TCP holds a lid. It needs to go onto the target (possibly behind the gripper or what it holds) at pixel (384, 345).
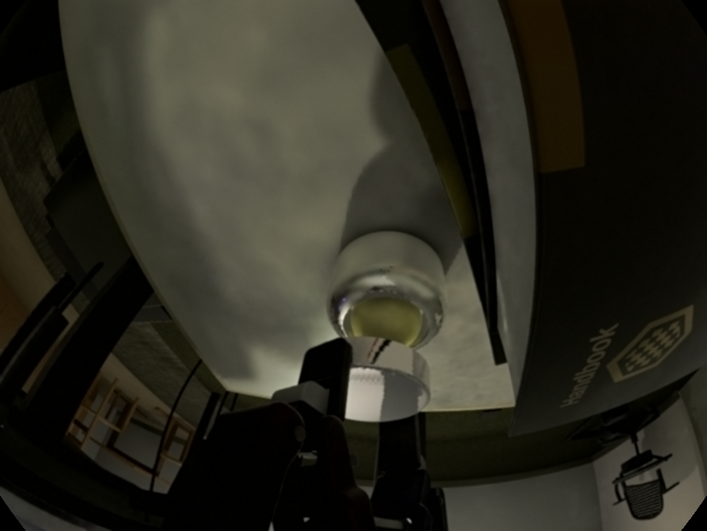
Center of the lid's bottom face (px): x=367, y=373
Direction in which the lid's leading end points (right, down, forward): [0.12, -0.62, 0.78]
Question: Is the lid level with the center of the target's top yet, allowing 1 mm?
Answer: No
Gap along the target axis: 19 mm
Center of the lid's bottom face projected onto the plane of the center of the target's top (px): x=370, y=344
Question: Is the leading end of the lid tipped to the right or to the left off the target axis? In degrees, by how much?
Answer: 0°
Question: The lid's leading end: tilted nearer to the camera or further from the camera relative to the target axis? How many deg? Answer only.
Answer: 0°
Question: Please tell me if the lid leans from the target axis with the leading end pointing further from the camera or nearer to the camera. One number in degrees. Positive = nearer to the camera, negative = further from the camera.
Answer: 0
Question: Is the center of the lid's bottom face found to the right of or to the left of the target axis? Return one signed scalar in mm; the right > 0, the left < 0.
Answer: -8
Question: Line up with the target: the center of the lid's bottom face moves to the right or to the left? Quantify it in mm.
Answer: Right, 8 mm
